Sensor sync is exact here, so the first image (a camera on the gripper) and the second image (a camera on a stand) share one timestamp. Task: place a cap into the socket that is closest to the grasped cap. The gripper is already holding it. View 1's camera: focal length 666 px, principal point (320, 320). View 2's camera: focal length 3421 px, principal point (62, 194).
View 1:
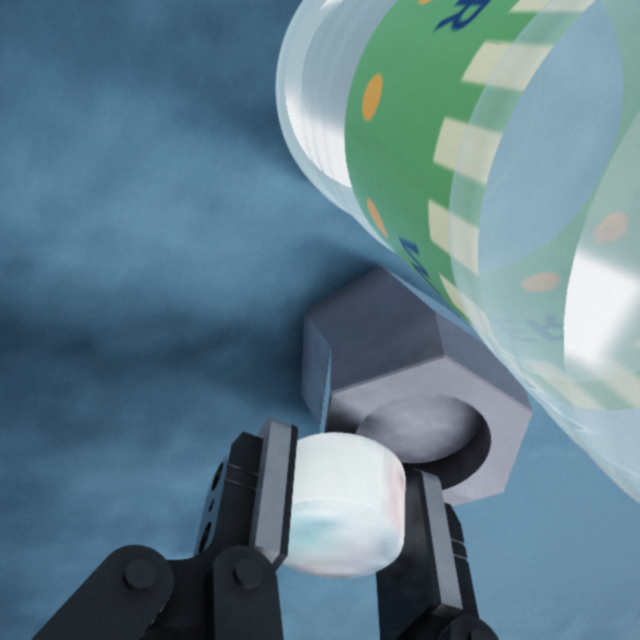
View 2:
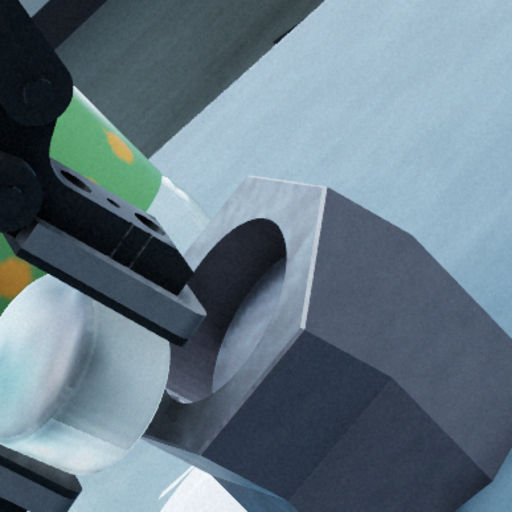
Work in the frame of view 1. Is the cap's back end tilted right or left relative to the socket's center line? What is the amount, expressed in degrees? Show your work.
Leading end at (339, 472)
10 mm back along its center line: (337, 507)
If it were straight, that would be at (339, 504)
The difference has a component of 2.7 px left
At about 4.3 px/mm, that's 2.7 / 4.3 = 0.6 mm
Its back end leans asin(0.6 / 10) = 3° that way, so its leading end points right
Answer: 3 degrees left
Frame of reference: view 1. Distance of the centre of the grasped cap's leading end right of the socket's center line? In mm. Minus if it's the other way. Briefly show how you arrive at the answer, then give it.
Leading end at (339, 472), socket at (421, 446)
Gap along the axis ≈ 12.1 mm
Pushed straight in, it lands at (339, 437)
Its miss has a component of 81.2 px left
Scale that way ≈ 3.86 px/mm
Offset = 81.2 / 3.86 = 21.0 mm
Answer: -21.0
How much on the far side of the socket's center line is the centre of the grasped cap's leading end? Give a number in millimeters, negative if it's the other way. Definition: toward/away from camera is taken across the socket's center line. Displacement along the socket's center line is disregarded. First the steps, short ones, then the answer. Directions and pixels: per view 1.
View 1: leading end at (339, 472), socket at (421, 446)
View 2: leading end at (113, 391), socket at (222, 310)
Let g be the gap along the axis, d the offset away from view 1's camera, and s the offset to the right in view 1
s ≈ -21.0 mm
In view 1 it looks 3.8 mm out along the axis: 0.7 g + 0.71 d + 0.06 s = 3.8
In view 2 it looks 9.9 mm out along the axis: 0.9 g - 0.42 d + 0.14 s = 9.9
Solving: g = 12.0 mm, d = -4.8 mm
Answer: -4.8
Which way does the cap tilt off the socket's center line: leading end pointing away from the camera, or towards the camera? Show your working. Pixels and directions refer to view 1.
If it were straight, the cap would be seen about 46° from end-on
It's seen about 53° from end-on
Its back end leans 53 - 46 = 7° away from the camera, so its leading end points towards the camera
Answer: Towards
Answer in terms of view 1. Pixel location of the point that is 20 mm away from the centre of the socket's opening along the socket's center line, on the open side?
(430, 506)
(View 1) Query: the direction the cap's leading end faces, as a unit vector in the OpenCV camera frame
[0.08, -0.65, 0.76]
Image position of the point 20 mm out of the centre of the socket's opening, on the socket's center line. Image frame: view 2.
(131, 260)
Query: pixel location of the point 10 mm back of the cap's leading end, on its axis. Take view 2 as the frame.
(69, 370)
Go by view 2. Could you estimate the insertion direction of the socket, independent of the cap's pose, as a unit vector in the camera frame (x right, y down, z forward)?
[0.81, 0.44, 0.39]
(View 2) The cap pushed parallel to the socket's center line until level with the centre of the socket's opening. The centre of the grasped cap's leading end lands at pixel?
(169, 421)
